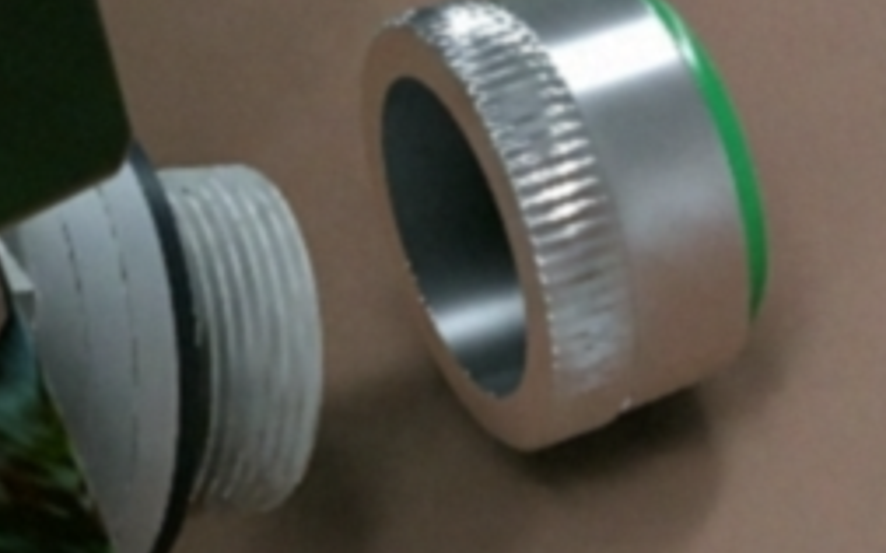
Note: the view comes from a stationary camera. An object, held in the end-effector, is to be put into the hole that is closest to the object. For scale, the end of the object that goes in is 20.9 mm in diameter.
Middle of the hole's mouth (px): (452, 237)
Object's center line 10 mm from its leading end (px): (97, 351)
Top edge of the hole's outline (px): (397, 75)
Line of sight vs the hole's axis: 72°
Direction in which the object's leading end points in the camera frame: [0.86, -0.05, 0.51]
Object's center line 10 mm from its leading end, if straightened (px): (99, 390)
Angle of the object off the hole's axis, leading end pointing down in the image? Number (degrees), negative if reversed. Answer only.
13
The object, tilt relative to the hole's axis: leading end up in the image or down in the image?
Down
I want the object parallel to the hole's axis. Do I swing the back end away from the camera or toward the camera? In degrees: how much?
8° away
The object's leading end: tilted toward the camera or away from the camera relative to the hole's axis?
Away
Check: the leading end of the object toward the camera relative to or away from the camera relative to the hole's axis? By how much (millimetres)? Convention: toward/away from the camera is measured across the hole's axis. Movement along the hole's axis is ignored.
6.7 mm toward
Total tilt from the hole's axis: 15°
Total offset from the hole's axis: 6.9 mm
